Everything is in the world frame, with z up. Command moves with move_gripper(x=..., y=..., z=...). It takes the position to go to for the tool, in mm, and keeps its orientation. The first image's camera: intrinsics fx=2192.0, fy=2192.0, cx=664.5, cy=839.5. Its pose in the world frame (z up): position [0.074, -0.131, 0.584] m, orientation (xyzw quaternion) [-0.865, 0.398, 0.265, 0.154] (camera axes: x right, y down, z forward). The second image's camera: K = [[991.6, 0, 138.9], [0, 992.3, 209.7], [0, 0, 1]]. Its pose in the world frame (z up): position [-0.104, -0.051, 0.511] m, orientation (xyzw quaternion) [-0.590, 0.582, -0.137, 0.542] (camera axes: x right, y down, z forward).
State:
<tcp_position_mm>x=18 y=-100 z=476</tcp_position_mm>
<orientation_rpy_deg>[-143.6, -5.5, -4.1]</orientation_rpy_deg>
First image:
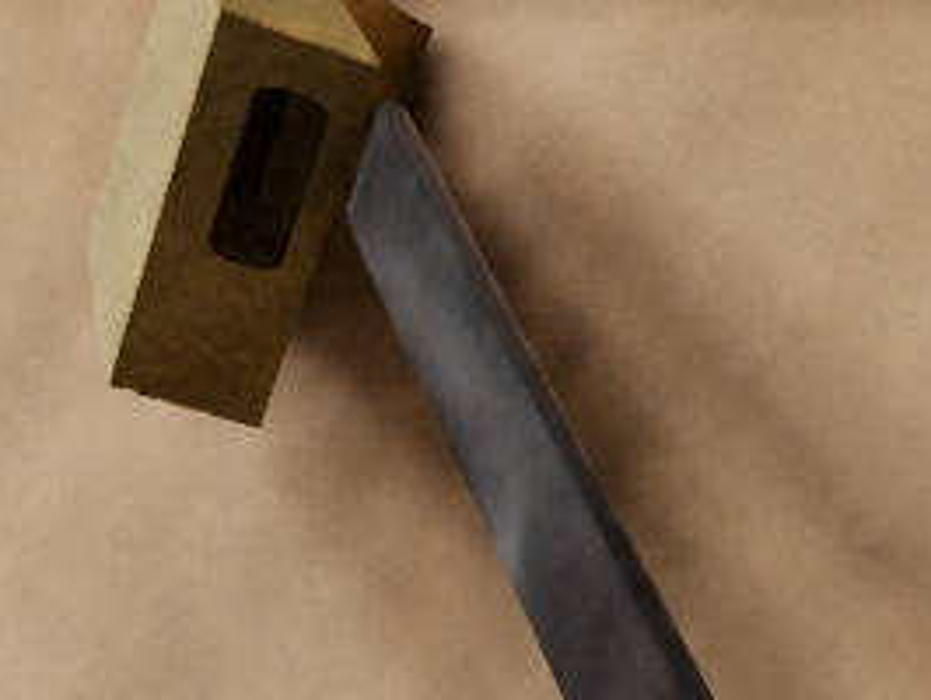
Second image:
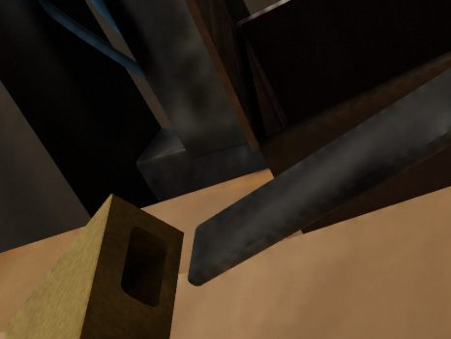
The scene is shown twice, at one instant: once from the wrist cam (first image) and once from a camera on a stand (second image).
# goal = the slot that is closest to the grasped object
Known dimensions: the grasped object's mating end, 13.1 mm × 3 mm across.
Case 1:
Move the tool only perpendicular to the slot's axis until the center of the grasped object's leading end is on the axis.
move_gripper(x=11, y=-97, z=482)
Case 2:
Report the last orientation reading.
[-143.6, -5.5, -4.1]
